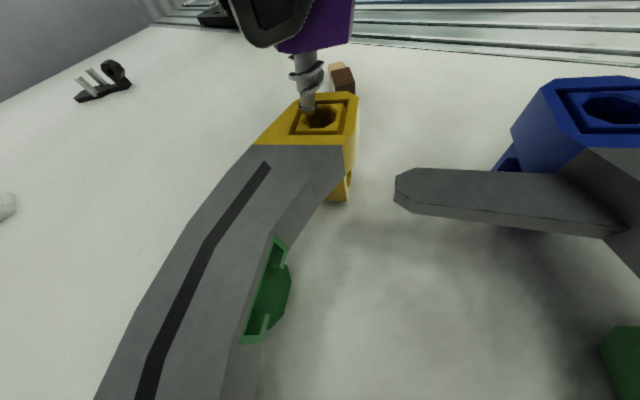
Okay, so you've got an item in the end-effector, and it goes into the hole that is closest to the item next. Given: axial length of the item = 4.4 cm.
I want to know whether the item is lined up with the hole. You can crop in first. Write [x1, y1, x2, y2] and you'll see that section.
[240, 0, 370, 130]
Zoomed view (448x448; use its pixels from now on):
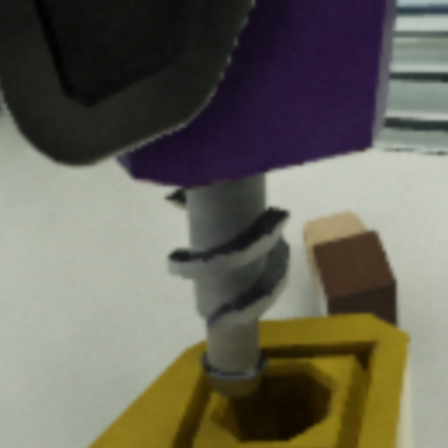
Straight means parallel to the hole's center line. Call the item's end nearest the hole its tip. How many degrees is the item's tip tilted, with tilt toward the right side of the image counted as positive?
-11°
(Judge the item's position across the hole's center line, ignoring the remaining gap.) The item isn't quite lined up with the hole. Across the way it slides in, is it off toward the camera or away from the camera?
away
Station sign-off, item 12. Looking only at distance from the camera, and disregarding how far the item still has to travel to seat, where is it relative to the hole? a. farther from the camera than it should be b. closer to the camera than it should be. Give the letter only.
a
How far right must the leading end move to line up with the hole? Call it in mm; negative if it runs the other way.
3.8
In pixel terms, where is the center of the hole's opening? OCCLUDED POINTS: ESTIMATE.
(274, 401)
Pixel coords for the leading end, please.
(235, 384)
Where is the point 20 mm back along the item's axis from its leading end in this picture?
(224, 167)
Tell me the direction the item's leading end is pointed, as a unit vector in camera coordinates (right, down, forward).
[0.00, 0.55, 0.84]
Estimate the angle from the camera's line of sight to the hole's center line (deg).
56°
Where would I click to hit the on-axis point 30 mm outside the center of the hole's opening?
(200, 47)
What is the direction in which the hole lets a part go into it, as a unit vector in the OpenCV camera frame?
[0.18, 0.53, 0.83]
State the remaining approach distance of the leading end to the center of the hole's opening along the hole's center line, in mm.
2.3 mm
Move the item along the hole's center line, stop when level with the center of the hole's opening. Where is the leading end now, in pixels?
(240, 403)
